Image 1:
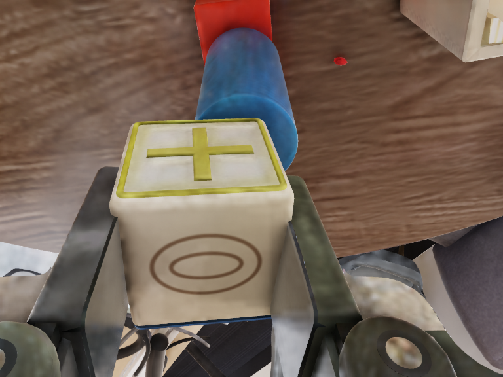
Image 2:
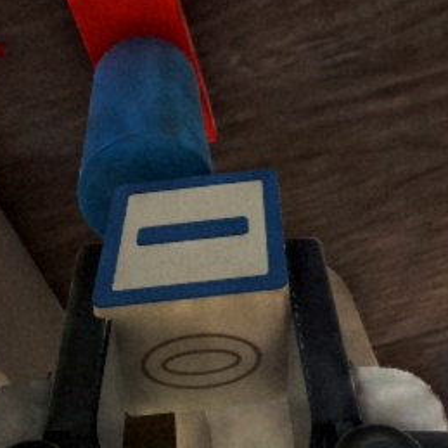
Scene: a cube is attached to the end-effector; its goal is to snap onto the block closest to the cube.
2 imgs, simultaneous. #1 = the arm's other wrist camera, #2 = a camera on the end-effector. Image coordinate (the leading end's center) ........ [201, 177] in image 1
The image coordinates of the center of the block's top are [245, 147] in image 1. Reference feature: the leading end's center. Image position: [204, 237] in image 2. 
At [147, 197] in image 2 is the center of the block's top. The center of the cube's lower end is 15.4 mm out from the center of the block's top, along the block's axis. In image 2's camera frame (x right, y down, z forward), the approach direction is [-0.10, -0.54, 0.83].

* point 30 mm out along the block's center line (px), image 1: [247, 222]
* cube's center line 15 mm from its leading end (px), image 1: [201, 214]
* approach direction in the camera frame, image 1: [-0.03, -0.62, 0.78]
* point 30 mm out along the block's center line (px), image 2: [149, 290]
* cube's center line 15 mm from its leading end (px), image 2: [205, 294]
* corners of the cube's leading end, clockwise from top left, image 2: [114, 182], [276, 166], [282, 284], [143, 297]
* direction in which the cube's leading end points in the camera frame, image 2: [-0.04, -0.64, 0.77]
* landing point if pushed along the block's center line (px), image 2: [199, 194]
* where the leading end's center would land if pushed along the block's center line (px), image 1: [205, 143]
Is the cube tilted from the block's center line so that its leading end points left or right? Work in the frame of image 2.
right
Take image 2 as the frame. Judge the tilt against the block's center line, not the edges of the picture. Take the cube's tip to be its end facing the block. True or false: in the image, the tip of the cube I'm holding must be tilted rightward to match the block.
False
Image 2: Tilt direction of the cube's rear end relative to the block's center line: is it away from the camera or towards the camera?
away
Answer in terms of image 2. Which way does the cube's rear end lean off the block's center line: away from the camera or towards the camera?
away
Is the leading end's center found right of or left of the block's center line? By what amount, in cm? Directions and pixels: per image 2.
1.1 cm right
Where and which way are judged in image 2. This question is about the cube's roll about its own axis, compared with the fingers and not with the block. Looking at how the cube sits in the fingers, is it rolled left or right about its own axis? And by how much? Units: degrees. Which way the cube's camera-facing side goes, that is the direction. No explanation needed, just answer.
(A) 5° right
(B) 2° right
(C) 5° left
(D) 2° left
C
